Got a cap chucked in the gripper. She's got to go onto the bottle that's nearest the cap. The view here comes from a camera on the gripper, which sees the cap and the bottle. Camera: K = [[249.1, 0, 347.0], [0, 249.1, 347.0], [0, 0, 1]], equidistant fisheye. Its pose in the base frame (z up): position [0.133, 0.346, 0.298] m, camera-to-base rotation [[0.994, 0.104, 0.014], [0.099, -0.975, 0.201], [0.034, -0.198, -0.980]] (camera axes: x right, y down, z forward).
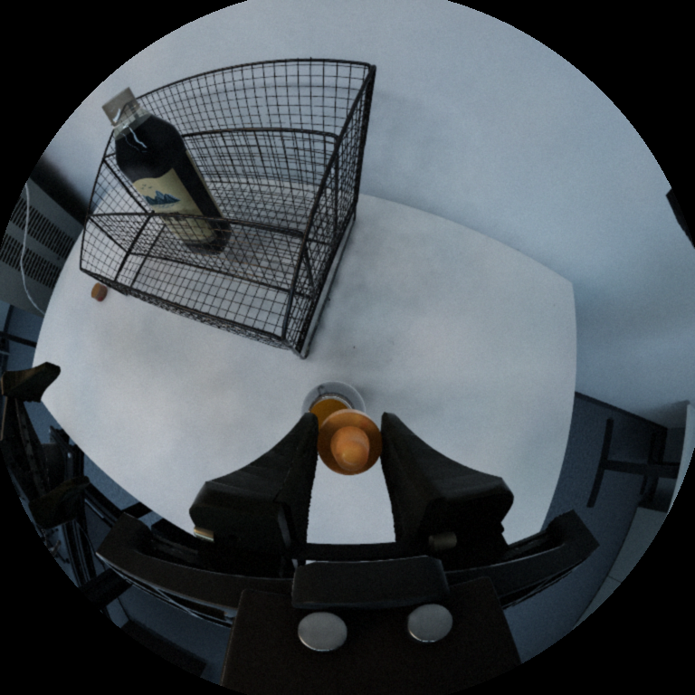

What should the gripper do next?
Shift the cap 10 mm left and 8 mm up in the image. Then guide it straight on.
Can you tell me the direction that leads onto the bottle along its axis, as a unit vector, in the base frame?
[0.00, 0.00, -1.00]
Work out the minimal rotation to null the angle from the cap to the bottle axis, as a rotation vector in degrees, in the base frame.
[1, 1, 0]
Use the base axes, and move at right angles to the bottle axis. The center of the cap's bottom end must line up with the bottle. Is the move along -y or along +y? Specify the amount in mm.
7 mm +y
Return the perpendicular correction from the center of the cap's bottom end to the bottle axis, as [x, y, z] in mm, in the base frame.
[-10.8, 7.1, 0.0]
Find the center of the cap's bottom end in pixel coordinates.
(348, 438)
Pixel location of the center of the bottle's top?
(330, 420)
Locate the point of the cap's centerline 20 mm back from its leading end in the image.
(349, 445)
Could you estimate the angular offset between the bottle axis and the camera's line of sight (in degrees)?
6
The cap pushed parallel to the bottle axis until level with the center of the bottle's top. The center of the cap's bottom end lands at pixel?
(347, 433)
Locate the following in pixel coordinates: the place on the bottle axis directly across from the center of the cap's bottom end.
(329, 423)
